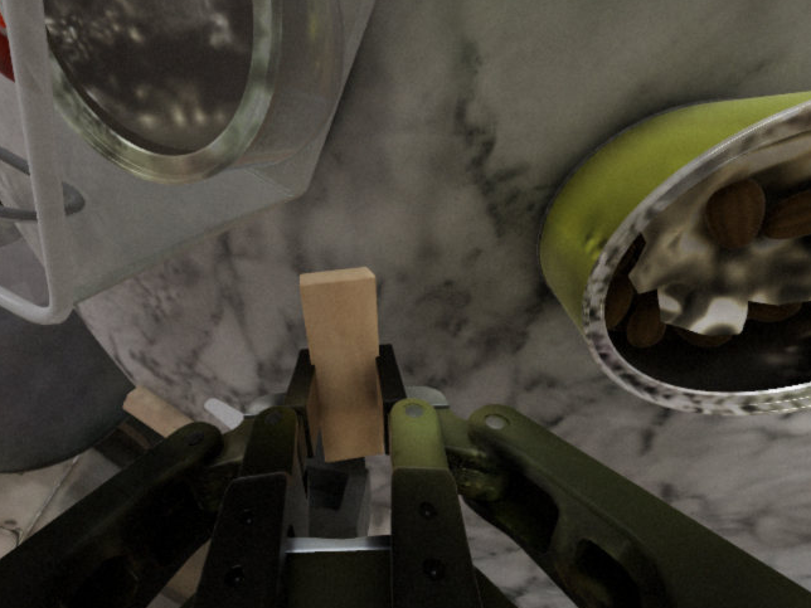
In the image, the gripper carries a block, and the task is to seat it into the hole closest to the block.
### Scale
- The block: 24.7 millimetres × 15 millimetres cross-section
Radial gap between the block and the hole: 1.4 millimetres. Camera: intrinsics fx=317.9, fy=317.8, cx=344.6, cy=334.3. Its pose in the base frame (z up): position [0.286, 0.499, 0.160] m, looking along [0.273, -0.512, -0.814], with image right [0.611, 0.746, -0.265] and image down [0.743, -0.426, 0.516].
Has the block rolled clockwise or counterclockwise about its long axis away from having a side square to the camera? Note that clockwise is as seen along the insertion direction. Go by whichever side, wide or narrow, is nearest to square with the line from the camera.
counterclockwise

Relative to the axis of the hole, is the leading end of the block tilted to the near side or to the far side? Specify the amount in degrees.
6° to the near side

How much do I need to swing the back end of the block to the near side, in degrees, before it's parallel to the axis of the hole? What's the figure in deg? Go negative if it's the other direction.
6

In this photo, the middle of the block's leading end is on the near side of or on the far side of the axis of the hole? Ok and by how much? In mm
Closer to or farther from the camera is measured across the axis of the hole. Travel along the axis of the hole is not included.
3 mm to the far side

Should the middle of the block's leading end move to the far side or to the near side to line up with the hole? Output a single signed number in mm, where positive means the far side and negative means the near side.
-3

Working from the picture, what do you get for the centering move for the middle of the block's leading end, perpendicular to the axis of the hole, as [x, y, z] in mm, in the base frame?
[-9.0, -13.3, 10.6]

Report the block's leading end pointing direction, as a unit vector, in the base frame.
[0.84, -0.54, 0.11]

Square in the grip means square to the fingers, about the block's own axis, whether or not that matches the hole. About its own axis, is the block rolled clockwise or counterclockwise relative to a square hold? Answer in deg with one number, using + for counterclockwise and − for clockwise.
8

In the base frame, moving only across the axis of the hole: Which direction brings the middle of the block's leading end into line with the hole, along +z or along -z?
+z

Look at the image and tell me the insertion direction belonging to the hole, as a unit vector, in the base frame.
[0.83, -0.56, 0.00]

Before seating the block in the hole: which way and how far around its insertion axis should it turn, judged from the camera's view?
clockwise 23°

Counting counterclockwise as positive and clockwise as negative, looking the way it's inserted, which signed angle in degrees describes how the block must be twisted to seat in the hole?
-23°

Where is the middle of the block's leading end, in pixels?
[352, 446]

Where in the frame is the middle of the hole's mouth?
[315, 485]

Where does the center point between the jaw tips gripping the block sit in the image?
[348, 368]

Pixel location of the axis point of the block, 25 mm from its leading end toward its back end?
[347, 398]

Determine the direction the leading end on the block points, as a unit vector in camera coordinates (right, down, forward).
[0.08, 0.91, 0.41]

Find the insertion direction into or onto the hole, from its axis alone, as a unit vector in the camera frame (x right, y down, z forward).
[0.09, 0.85, 0.51]

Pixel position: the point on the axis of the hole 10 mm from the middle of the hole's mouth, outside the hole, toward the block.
[312, 471]

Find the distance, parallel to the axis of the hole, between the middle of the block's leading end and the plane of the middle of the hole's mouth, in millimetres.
17 mm

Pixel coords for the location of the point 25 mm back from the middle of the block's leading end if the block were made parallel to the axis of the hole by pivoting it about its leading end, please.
[347, 403]

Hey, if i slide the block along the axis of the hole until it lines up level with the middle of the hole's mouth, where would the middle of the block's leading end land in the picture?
[355, 471]
